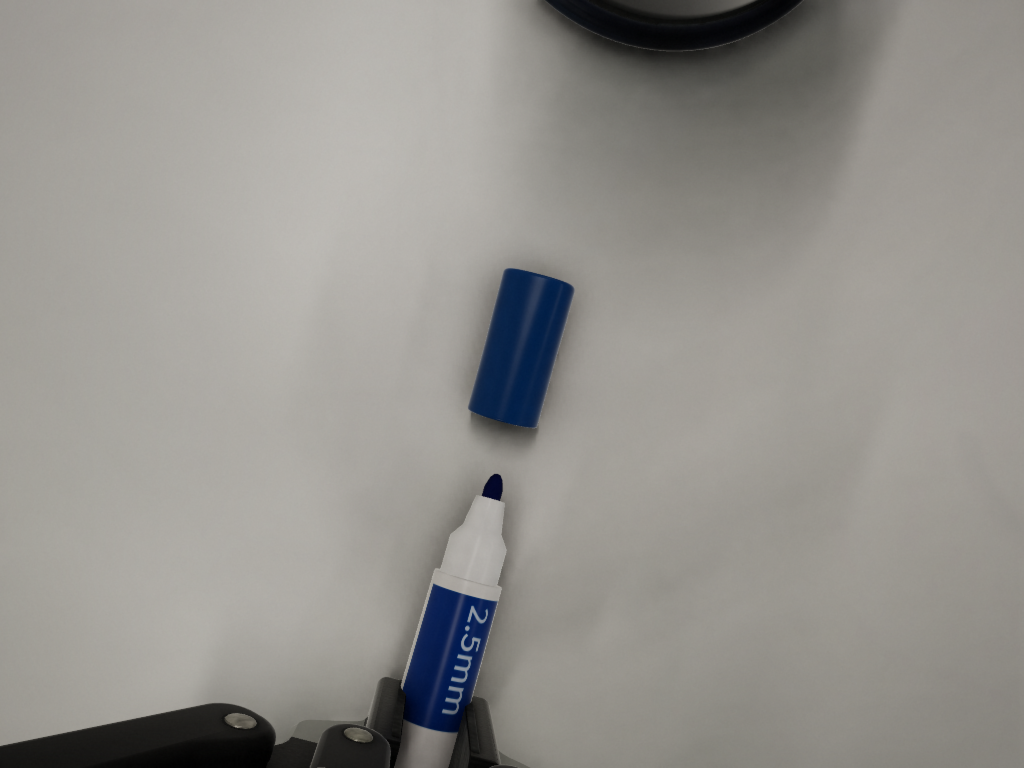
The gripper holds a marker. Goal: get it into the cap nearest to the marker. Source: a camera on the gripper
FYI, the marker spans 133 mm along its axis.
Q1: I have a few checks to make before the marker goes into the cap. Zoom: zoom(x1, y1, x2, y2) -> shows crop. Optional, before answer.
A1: zoom(360, 290, 640, 570)
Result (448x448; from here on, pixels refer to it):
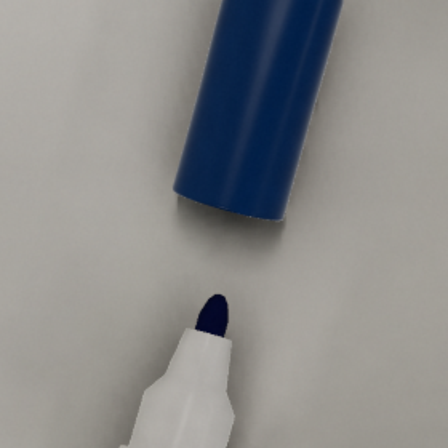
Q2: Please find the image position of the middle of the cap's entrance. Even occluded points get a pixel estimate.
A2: (227, 205)
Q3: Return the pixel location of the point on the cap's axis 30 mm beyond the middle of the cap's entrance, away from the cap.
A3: (171, 410)
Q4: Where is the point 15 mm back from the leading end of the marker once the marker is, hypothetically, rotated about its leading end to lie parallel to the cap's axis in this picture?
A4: (193, 393)
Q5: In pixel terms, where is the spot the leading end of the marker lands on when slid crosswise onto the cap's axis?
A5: (203, 293)
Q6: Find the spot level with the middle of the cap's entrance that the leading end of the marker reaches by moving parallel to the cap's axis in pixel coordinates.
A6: (244, 207)
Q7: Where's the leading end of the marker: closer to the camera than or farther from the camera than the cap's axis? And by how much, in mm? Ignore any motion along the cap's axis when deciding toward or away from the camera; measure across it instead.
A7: Hard to tell from this view: probably between 4.0 mm closer and 6.0 mm farther. A closer look or another angle would help.
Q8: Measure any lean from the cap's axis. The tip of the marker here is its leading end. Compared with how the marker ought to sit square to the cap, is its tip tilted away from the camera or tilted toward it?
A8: Away from the camera
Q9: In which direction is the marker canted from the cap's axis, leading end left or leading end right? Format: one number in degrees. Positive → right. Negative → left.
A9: 1
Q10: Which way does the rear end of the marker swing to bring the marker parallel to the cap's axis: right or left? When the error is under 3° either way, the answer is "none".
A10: none
